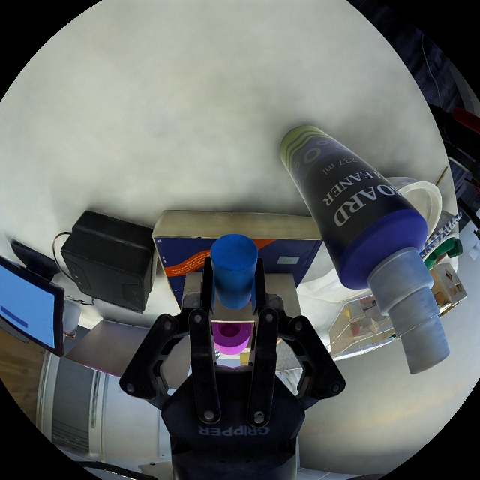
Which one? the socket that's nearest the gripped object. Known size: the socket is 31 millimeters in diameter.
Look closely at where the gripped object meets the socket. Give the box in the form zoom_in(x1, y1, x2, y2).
zoom_in(180, 200, 350, 370)
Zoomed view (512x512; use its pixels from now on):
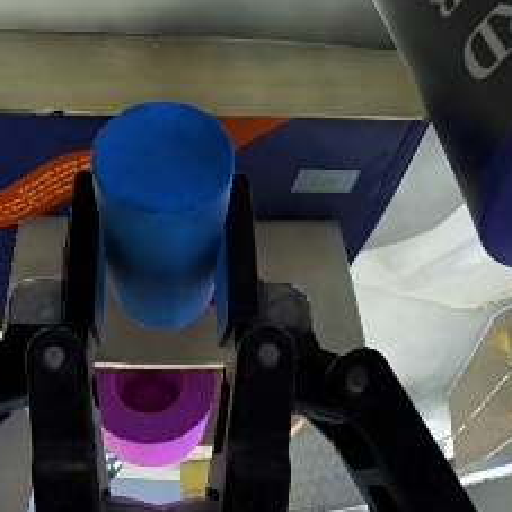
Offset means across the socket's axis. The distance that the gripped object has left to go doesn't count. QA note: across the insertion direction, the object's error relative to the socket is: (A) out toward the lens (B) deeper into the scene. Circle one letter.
A
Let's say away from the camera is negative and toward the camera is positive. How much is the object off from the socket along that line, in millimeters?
+5 mm
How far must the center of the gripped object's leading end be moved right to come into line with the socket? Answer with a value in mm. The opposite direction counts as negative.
-6
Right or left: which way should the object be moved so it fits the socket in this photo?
left
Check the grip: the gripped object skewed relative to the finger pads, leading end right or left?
Right
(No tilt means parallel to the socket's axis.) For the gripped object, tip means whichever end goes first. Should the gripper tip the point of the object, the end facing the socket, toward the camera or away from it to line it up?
Toward the camera
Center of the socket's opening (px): (148, 380)
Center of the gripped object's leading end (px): (163, 282)
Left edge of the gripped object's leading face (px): (111, 282)
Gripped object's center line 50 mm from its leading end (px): (161, 180)
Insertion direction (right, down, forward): [-0.03, 0.70, 0.71]
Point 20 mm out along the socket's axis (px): (148, 365)
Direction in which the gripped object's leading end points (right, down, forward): [-0.02, 0.66, 0.75]
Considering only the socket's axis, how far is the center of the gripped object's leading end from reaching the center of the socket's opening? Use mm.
Hard to tell at this size: roughly 87 to 114 mm. A closer look would help.
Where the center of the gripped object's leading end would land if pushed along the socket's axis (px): (162, 390)
